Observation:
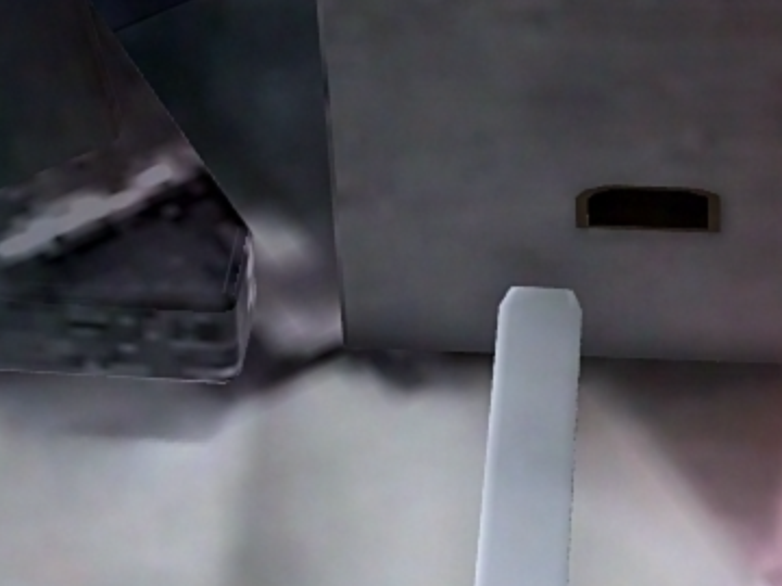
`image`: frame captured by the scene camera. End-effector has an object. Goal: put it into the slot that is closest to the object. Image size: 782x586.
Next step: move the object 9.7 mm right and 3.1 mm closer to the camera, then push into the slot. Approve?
No. Tilt the object's back end 16.4 deg closer to the camera, pivoting on its leading end. Then make that move, and guide it straight in.
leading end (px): [541, 290]
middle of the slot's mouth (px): [647, 208]
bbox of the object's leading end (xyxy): [503, 286, 580, 296]
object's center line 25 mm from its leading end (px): [527, 533]
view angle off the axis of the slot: 51.1 deg
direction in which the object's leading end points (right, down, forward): [0.05, -0.92, 0.38]
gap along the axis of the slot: 8.7 mm
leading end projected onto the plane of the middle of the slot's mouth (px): [547, 221]
